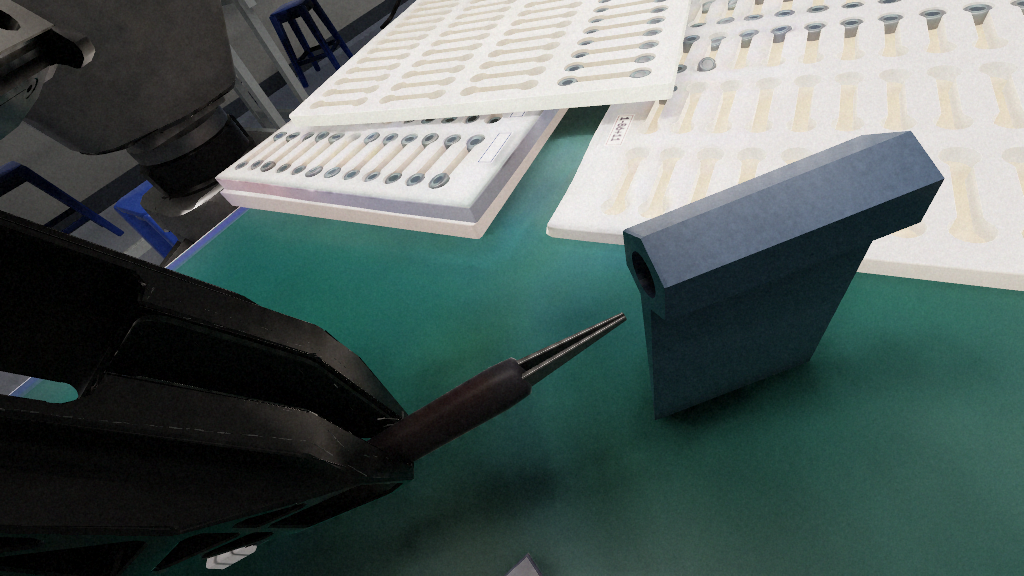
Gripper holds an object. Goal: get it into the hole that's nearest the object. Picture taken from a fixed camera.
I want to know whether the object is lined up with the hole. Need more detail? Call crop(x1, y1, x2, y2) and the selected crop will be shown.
crop(440, 200, 700, 460)
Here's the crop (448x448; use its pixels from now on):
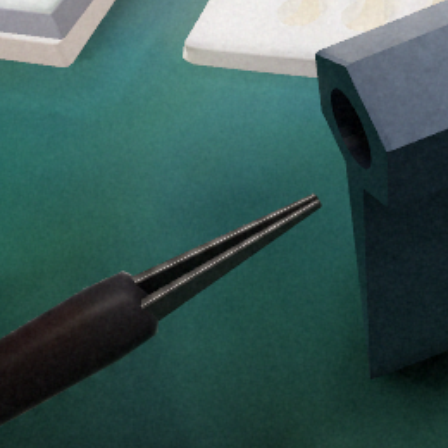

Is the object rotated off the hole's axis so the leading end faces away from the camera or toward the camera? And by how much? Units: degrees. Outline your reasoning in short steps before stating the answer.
If it were straight, the object would be seen about 79° from end-on
It's seen about 91° from end-on
Its back end leans 91 - 79 = 12° away from the camera, so its leading end points toward the camera
Final answer: 12° toward

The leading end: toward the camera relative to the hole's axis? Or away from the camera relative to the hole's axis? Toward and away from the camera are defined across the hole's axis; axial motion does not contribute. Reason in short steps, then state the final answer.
Leading end at (318, 199), hole at (350, 128)
Gap along the axis ≈ 5.5 mm
Pushed straight in, it lands at (367, 180)
Its miss has a component of 4.8 px away from the camera
Scale that way ≈ 2.52 px/mm
Offset = 4.8 / 2.52 = 1.9 mm
Final answer: away
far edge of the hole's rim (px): (340, 134)
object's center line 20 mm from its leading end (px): (161, 289)
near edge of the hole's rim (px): (361, 122)
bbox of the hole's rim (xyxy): [330, 88, 371, 169]
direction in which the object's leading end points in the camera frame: [0.83, -0.52, -0.20]
